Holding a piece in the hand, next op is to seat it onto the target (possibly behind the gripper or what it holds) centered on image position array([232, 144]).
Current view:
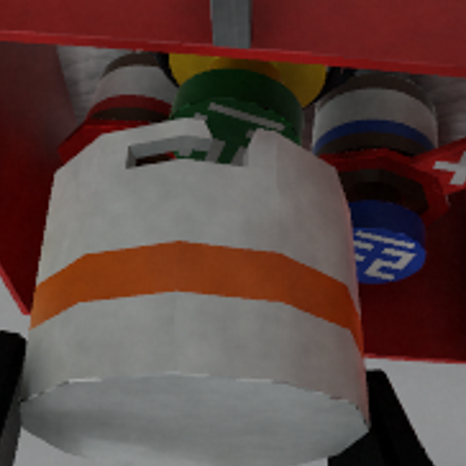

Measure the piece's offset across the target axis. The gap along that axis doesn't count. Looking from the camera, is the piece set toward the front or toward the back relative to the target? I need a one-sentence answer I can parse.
It is set toward the front.
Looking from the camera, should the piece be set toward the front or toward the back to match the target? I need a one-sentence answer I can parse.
It should be set toward the back.
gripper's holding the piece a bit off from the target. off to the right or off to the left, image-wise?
to the left
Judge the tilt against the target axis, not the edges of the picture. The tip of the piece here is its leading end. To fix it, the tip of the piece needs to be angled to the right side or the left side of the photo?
It needs to be angled to the right side.
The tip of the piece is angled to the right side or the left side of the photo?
It is angled to the left side.
